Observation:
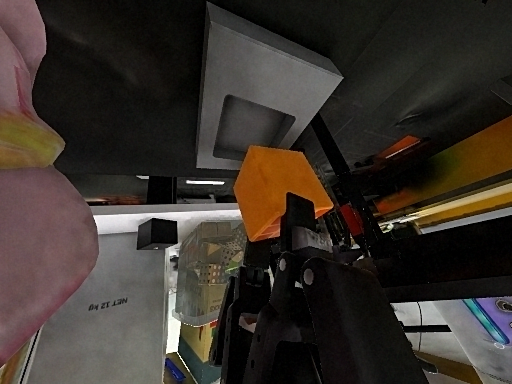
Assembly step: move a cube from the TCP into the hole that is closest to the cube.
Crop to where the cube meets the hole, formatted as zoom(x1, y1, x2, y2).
zoom(140, 40, 340, 240)
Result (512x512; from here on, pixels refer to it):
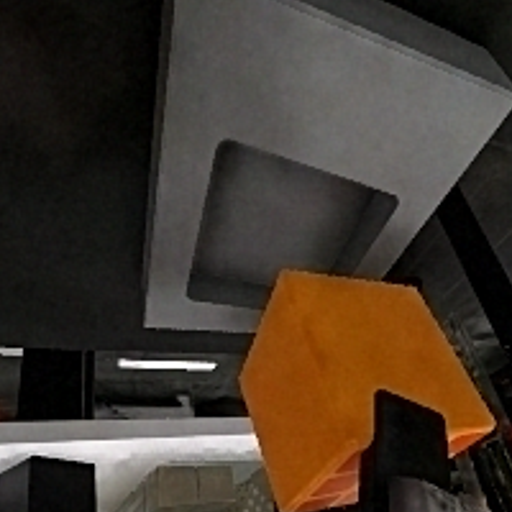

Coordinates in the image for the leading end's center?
(321,333)

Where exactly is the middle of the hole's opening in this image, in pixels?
(285,252)

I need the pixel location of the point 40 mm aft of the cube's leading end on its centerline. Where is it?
(362,428)

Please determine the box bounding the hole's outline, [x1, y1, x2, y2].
[182, 138, 411, 316]

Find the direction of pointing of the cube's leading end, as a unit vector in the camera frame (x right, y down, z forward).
[-0.30, -0.83, 0.46]

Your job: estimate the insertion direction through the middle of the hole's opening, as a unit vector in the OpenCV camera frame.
[-0.20, -0.88, 0.43]

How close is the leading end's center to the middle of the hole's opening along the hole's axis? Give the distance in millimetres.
15.1 mm

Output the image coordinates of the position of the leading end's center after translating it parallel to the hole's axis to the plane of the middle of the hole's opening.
(312,301)

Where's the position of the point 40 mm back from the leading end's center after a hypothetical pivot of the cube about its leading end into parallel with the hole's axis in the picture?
(349,433)

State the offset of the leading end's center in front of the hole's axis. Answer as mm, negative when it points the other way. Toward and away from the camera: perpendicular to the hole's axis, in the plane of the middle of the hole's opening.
-28.6

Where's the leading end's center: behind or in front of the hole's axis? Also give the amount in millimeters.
Behind, 28.6 mm

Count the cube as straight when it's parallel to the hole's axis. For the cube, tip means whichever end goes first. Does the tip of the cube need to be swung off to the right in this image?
Yes.

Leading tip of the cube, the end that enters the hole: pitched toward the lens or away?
Away

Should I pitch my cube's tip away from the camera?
No.

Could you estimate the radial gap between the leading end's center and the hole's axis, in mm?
29.0 mm
